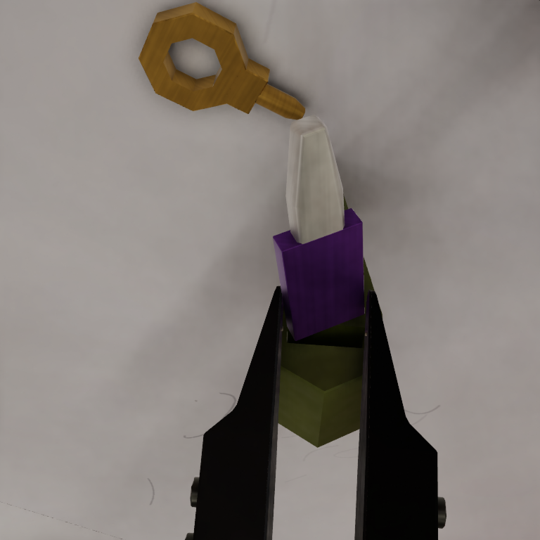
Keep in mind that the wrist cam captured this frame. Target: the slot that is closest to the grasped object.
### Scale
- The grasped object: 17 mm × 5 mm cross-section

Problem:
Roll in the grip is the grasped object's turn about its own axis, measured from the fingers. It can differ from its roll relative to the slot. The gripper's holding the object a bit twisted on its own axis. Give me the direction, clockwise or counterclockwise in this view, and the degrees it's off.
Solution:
Counterclockwise, 27°

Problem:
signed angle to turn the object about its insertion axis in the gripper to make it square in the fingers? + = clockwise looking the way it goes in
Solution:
+27°

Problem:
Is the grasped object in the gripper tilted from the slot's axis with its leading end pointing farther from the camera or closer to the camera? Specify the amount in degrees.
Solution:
Closer, 1°

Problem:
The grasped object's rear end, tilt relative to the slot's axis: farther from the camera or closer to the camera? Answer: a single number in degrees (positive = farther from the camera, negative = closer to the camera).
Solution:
1

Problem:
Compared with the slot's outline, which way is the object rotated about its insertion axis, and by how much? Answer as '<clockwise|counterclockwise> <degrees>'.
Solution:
counterclockwise 26

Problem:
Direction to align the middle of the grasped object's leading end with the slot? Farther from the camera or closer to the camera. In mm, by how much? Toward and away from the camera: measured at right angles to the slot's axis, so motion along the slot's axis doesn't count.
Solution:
Farther, 0.2 mm

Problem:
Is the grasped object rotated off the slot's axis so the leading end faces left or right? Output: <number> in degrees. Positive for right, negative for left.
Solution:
7

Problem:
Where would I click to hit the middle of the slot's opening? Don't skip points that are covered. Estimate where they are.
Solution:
(326, 335)

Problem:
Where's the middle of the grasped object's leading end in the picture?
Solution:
(325, 320)

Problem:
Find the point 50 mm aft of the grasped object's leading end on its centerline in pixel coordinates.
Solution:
(308, 132)

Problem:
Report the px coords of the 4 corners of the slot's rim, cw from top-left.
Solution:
(288, 322), (365, 327), (365, 348), (286, 342)

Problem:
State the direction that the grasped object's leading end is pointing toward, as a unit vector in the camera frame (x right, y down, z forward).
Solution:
[0.12, 0.69, 0.72]

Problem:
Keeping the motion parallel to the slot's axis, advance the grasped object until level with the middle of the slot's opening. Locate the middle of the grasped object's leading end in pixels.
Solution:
(324, 335)
